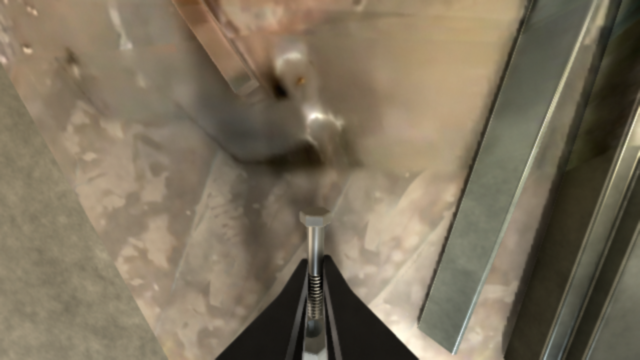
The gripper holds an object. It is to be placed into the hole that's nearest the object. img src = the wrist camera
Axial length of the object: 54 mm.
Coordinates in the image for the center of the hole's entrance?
(312, 328)

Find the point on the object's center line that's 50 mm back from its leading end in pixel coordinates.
(315, 219)

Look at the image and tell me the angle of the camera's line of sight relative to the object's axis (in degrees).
48°

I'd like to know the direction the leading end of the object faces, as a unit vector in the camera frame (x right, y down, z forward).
[0.00, 0.98, 0.19]

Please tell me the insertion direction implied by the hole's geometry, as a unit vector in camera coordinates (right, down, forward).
[0.09, 0.98, 0.19]

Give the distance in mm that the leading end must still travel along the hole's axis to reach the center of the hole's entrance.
8.3 mm

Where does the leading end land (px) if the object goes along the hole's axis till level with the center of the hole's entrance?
(317, 327)

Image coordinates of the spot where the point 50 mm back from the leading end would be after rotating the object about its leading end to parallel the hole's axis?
(305, 219)

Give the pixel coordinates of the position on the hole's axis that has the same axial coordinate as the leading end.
(310, 314)

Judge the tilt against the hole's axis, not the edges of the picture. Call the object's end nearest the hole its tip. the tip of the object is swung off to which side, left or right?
left

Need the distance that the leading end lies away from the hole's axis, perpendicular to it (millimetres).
2.5 mm
